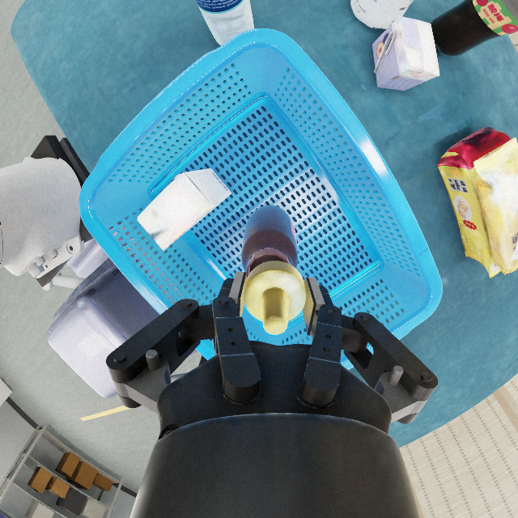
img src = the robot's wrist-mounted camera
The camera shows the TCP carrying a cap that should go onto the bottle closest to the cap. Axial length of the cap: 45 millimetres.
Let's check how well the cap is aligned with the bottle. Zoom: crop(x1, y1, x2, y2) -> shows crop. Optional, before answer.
crop(220, 230, 360, 370)
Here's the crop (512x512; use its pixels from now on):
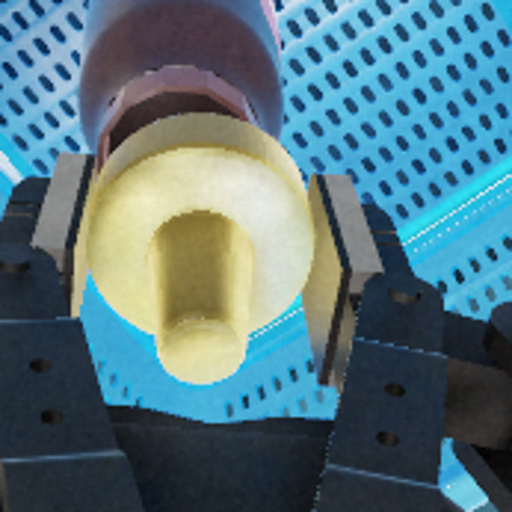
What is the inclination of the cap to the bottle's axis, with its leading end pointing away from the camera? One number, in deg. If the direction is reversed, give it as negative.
0
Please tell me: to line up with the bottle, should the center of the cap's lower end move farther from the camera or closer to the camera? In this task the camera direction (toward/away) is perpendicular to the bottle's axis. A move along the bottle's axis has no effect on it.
closer
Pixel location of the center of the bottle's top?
(179, 163)
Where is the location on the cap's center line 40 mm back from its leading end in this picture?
(201, 334)
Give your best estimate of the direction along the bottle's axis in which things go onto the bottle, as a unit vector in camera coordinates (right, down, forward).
[0.05, -0.36, 0.93]
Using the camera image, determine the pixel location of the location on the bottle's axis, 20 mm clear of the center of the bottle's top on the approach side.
(177, 207)
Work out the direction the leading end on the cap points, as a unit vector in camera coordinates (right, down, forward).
[0.05, -0.36, 0.93]
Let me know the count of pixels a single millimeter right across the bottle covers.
4.9
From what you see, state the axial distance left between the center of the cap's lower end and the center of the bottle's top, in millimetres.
19.0 mm
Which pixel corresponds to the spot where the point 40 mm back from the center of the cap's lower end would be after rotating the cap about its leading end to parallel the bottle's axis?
(201, 333)
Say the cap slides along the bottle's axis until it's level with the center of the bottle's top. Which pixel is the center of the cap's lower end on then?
(199, 169)
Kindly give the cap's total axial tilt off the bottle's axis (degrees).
0 degrees
